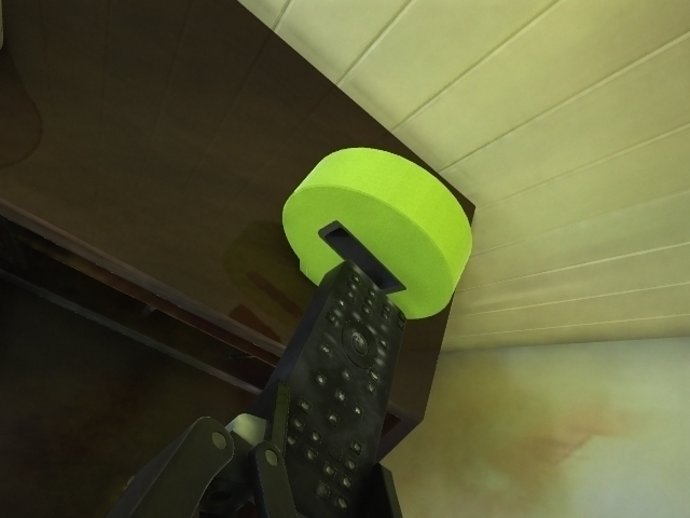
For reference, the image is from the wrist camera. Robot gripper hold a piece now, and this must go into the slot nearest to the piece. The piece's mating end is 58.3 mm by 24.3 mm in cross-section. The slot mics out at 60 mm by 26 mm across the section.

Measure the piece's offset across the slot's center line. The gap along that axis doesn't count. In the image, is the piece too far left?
No
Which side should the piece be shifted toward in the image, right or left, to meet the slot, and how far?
Left, 15.0 mm
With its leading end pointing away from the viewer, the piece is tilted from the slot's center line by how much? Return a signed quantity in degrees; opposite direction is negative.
20
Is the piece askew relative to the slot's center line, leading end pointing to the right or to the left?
left
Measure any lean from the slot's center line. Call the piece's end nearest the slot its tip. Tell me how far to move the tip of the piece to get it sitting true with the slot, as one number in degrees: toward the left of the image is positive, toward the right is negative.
-6°
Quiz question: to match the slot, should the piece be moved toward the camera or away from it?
Away from it
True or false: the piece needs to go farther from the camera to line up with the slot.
True
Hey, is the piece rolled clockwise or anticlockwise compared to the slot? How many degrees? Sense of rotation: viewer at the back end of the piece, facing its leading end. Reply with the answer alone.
0 degrees
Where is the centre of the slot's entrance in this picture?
[361, 260]
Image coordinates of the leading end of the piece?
[366, 293]
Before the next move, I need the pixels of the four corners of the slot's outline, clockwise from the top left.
[322, 236], [341, 226], [400, 284], [378, 290]
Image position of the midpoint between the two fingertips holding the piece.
[321, 431]
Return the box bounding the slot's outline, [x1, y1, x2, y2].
[322, 226, 400, 290]
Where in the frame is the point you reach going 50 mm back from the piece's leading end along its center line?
[345, 351]
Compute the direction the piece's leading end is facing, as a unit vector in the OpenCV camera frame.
[0.28, -0.57, 0.78]
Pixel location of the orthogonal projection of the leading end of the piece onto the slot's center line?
[343, 287]
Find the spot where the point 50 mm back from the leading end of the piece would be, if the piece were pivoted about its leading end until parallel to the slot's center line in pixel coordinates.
[328, 358]
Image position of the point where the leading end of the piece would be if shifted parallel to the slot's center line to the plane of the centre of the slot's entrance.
[383, 265]
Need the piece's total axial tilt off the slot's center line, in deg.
21 degrees
